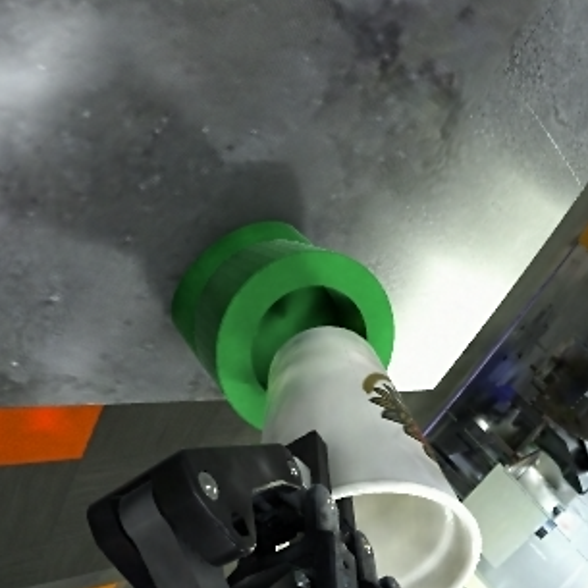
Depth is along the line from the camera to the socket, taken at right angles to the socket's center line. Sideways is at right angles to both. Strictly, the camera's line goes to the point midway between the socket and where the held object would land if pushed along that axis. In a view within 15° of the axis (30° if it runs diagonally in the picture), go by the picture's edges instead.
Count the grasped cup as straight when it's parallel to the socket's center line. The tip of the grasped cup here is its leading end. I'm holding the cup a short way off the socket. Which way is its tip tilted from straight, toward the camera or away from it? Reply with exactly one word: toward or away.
away
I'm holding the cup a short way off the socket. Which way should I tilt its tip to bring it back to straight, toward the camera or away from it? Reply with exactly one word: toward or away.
toward
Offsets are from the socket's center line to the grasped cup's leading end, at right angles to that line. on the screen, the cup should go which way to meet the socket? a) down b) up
b
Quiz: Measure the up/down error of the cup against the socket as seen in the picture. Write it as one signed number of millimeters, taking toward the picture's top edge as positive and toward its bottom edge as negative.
-8 mm
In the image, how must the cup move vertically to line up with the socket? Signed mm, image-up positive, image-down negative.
+8 mm
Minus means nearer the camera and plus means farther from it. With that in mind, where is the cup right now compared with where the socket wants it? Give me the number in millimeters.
+11 mm
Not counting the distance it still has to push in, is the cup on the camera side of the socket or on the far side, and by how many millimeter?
On the far side, 11 mm.
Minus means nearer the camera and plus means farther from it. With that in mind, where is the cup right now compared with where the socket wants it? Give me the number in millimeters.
+11 mm
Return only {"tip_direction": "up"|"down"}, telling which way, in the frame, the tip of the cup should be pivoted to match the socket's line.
{"tip_direction": "down"}
